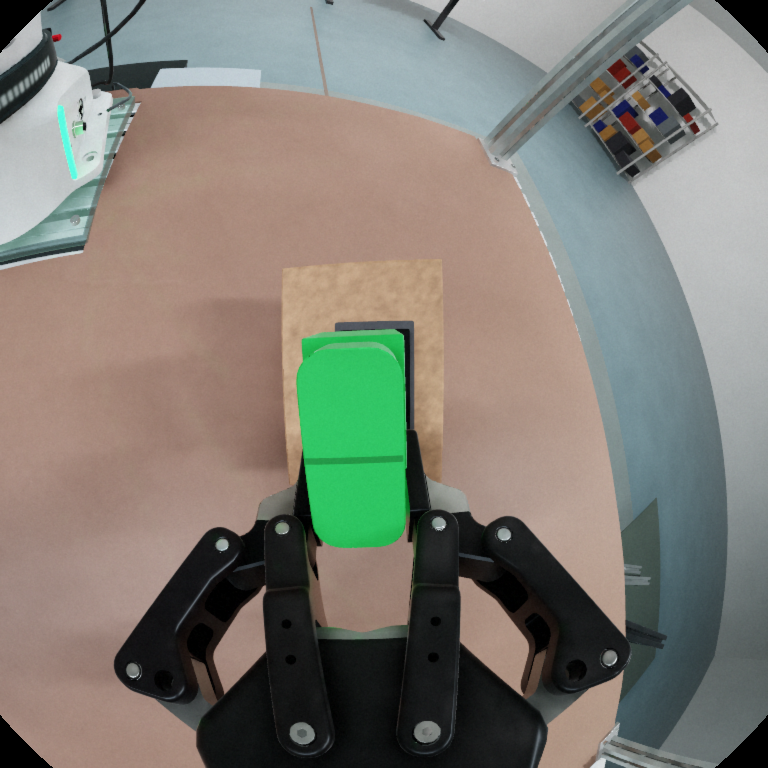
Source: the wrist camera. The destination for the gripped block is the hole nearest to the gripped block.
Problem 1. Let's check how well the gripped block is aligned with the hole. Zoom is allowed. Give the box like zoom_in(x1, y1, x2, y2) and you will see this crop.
zoom_in(210, 270, 500, 560)
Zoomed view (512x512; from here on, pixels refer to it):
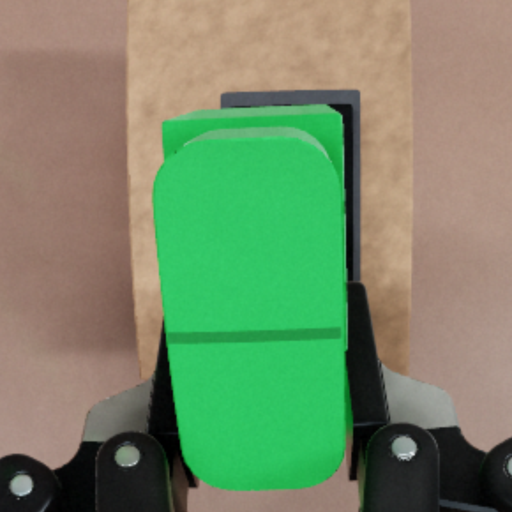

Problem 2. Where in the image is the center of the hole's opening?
[290, 222]

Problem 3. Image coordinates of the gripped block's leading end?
[266, 240]

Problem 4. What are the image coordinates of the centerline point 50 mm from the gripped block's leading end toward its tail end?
[256, 320]

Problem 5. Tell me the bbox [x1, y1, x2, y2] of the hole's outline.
[227, 103, 352, 337]

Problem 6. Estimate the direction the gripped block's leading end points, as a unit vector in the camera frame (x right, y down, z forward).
[-0.03, -0.19, 0.98]

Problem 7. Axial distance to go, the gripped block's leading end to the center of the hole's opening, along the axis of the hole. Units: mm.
Can't tell exactly when looking along the axis: about 18 to 37 mm. A side view would help.

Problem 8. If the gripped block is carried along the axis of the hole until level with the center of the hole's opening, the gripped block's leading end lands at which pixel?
[290, 222]

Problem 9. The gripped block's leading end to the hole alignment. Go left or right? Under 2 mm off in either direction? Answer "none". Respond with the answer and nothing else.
none

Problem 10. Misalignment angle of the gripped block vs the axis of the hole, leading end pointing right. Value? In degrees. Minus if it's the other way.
-10

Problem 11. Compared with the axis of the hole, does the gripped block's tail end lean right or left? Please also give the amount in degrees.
Right, 10°

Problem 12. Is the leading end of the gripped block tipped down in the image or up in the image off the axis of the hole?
Up

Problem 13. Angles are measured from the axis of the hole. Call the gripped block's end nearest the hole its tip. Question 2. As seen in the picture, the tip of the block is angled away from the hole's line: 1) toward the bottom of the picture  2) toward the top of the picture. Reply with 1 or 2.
2

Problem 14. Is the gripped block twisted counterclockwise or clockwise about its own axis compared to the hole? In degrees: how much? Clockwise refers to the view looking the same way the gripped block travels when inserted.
Counterclockwise, 1°

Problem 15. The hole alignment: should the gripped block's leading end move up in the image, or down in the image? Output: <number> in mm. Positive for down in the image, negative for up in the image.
0.1

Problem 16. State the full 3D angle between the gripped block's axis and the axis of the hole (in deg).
11°
